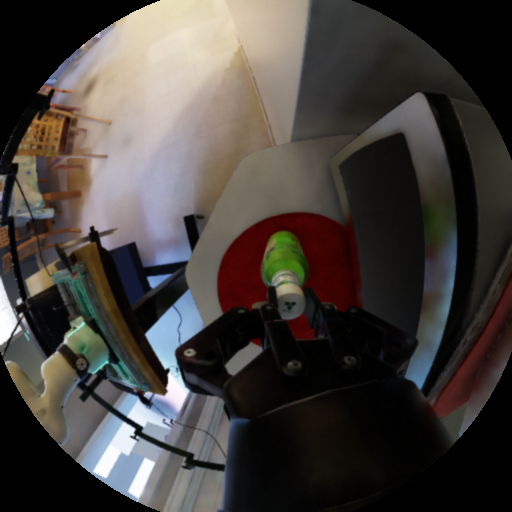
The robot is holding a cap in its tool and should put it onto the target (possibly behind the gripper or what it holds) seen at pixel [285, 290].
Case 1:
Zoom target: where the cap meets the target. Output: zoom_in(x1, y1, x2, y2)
zoom_in(250, 240, 350, 340)
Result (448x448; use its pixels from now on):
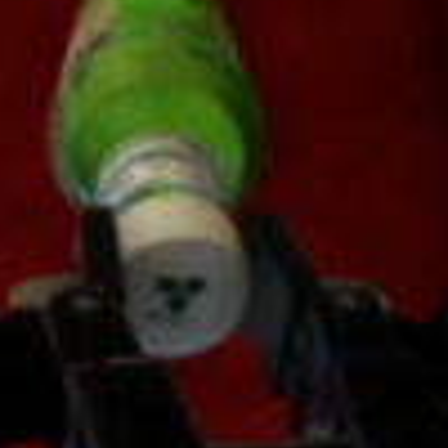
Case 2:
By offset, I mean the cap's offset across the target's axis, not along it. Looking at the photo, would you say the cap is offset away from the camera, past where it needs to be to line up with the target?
No
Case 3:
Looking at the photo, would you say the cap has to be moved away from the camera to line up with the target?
Yes
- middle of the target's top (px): (161, 226)
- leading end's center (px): (168, 253)
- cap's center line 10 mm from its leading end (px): (174, 279)
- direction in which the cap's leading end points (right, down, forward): [0.02, -0.34, 0.94]
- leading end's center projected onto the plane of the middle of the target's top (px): (165, 205)
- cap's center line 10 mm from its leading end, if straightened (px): (169, 277)
